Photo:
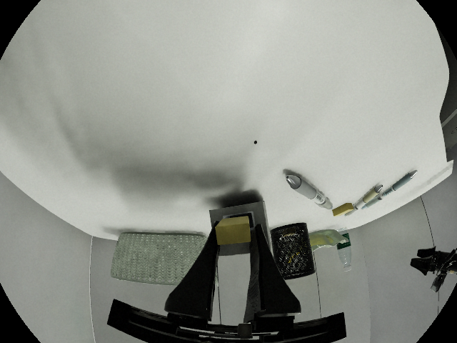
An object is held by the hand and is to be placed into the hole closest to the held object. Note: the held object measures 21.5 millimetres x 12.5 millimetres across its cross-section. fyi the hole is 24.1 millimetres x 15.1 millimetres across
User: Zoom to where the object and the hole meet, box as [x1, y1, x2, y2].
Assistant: [190, 180, 290, 280]
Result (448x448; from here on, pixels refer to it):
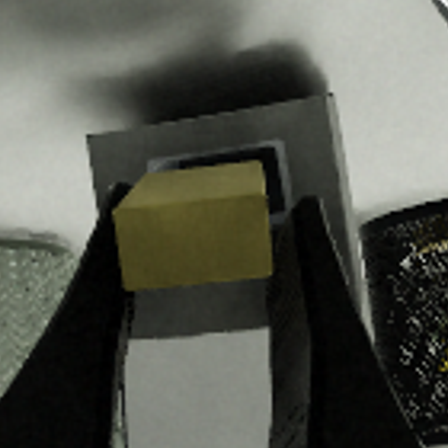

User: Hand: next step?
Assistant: Swing the object's tail end 9° left and 5° up in the image, pivoting on its leading end. Roll it 3° counterclockwise, as seen from its tail end. Then slide it straight in.

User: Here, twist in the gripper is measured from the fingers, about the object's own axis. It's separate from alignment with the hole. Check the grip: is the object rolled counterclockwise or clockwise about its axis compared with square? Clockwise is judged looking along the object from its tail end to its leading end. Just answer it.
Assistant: Counterclockwise
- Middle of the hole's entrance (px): [219, 193]
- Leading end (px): [205, 200]
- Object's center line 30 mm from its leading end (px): [194, 240]
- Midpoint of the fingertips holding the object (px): [205, 226]
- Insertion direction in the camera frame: [0.25, 0.19, 0.95]

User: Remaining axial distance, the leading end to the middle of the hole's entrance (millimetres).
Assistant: Can't tell exactly from nearly end-on: roughly 3 to 19 mm. A side view would settle it.
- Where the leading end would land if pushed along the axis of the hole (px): [216, 194]
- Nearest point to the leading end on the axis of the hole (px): [208, 199]
